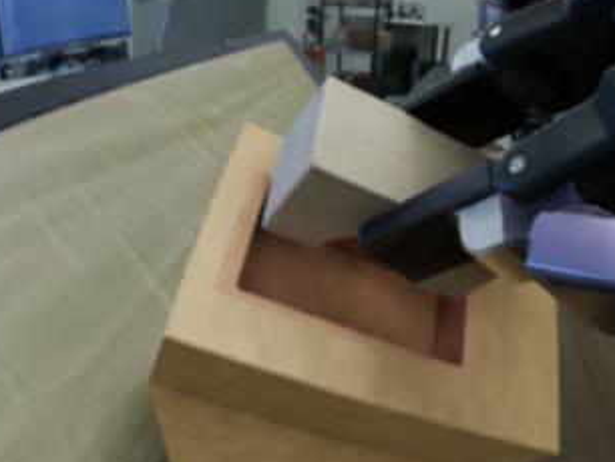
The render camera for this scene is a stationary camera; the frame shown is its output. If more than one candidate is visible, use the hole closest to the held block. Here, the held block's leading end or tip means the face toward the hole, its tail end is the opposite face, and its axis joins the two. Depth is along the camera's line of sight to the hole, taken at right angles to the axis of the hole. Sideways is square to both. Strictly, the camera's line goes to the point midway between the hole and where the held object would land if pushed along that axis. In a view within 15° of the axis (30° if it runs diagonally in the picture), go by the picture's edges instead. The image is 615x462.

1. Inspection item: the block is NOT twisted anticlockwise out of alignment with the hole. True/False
False

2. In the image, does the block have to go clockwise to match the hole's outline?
Yes.

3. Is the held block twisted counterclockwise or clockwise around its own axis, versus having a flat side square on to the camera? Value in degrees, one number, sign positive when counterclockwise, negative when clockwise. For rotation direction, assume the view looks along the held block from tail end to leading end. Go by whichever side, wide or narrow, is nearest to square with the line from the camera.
34.0

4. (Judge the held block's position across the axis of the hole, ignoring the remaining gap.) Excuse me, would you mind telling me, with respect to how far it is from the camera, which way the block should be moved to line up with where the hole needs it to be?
Nearer the camera

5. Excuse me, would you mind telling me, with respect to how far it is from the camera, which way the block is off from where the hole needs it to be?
Too far from the camera

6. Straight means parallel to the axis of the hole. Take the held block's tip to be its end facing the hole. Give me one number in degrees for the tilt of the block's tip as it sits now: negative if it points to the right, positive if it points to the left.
+4.2°

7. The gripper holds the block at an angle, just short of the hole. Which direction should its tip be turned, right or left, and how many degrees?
Right, 4.2 degrees

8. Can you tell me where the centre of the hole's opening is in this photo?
[366, 276]

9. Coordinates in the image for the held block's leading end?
[371, 223]

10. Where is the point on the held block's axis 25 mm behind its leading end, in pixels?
[424, 176]

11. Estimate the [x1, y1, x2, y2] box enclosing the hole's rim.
[235, 182, 468, 368]

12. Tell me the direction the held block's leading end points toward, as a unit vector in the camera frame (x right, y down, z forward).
[-0.54, 0.39, 0.74]

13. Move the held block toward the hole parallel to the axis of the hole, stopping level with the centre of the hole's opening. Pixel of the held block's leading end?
[362, 233]
